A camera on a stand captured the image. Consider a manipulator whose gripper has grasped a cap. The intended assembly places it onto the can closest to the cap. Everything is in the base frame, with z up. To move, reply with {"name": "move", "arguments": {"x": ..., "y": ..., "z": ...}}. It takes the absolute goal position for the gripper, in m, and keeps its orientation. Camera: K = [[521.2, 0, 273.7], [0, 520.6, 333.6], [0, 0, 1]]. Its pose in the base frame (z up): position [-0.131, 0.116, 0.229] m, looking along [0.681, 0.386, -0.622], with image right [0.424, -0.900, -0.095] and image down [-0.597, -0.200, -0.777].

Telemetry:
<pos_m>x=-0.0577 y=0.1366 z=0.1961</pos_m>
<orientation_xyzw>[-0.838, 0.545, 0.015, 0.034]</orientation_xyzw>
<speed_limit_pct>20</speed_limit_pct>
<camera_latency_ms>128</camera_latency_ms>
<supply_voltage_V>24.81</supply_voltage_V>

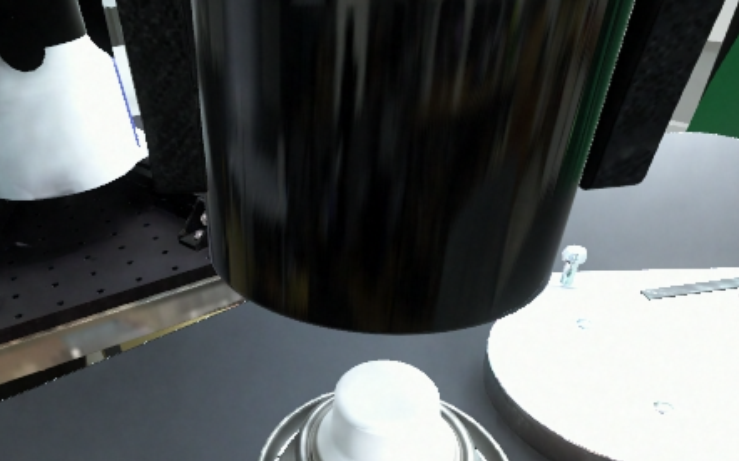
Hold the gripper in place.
{"name": "move", "arguments": {"x": -0.0577, "y": 0.1366, "z": 0.1961}}
